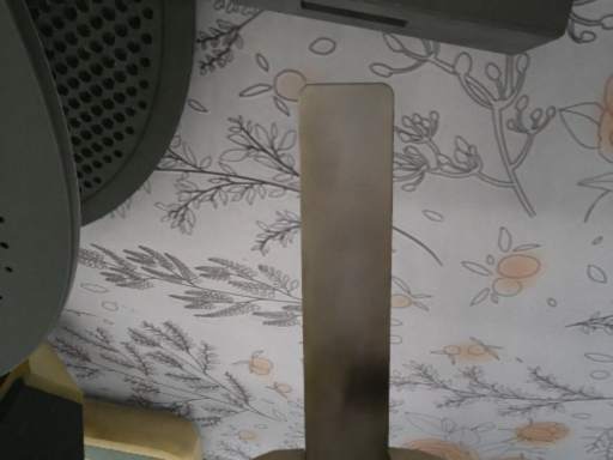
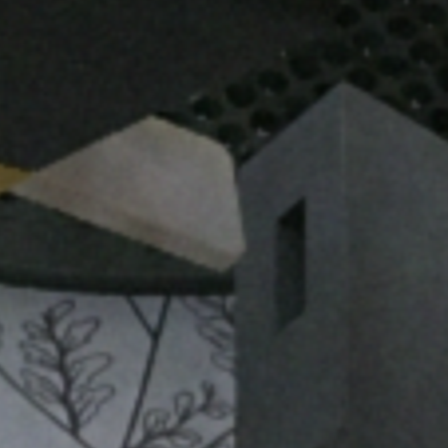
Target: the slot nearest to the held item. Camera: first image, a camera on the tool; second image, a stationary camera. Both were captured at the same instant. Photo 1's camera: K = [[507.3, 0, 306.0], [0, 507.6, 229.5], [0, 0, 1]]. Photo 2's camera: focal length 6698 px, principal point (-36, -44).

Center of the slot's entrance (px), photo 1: (353, 14)
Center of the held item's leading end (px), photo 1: (345, 83)
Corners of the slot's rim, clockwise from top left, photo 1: (299, 0), (409, 20), (404, 27), (301, 8)
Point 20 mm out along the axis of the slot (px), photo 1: (327, 151)
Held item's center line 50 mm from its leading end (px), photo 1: (346, 400)
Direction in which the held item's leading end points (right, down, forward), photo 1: [-0.02, -0.98, -0.20]
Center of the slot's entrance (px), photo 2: (290, 264)
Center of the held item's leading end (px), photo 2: (230, 211)
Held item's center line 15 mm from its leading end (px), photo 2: (113, 165)
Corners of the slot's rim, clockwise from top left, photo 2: (275, 220), (306, 194), (306, 310), (275, 336)
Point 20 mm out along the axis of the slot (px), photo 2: (133, 174)
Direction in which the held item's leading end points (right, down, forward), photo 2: [0.78, 0.31, 0.54]
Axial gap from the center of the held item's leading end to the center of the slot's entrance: 10 mm
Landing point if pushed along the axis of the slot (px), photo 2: (308, 255)
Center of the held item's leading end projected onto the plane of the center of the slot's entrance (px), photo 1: (359, 11)

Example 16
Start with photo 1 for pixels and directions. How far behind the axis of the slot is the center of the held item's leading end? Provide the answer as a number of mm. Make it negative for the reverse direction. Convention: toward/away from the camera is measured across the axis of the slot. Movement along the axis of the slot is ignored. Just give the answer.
-3

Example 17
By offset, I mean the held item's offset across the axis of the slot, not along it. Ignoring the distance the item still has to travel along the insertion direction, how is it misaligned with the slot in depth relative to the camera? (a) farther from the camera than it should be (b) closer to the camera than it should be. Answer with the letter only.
b

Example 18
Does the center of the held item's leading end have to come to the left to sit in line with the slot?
Yes

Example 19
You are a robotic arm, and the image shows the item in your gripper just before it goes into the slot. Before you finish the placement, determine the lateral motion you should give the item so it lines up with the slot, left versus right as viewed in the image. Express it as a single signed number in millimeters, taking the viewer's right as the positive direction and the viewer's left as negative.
-1 mm

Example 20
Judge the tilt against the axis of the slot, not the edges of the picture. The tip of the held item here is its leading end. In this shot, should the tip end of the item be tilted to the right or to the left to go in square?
It should be tilted to the right.

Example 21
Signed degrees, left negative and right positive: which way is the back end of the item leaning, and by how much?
+11°

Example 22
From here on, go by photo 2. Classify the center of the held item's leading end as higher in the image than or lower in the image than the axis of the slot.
Higher

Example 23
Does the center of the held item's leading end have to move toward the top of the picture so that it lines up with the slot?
No

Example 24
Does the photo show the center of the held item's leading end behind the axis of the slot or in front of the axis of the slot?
In front
